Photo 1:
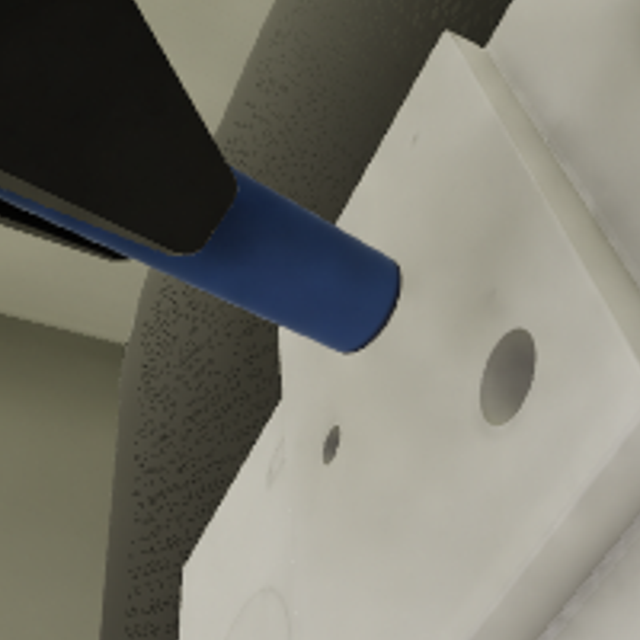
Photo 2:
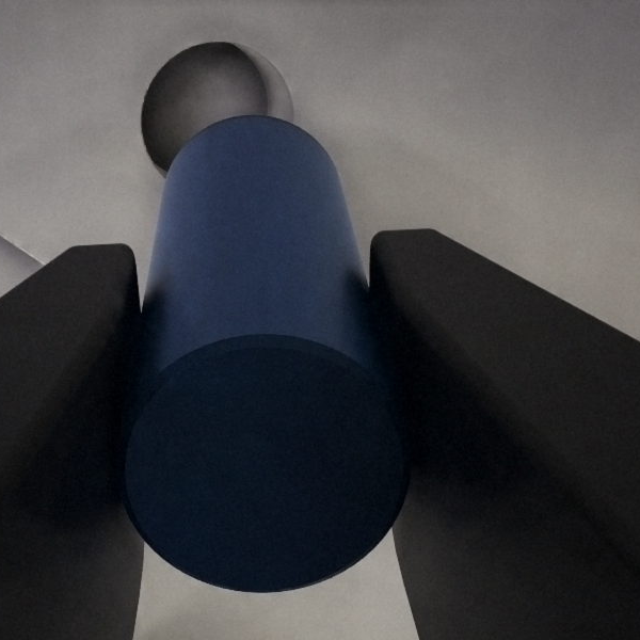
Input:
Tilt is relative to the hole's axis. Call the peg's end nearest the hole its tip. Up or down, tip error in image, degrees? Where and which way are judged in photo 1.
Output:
Down 8.1°
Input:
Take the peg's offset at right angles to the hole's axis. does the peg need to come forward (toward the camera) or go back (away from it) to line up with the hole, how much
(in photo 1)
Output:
back, 1.5 mm
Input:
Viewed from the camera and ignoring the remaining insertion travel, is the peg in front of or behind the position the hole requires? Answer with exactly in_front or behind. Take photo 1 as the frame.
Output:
in_front
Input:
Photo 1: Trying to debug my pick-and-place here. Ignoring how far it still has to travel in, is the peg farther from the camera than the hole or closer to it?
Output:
Closer
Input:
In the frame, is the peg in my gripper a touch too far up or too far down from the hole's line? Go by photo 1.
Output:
up
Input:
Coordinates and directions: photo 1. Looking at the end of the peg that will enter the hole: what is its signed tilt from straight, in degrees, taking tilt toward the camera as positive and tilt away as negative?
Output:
-10.3°
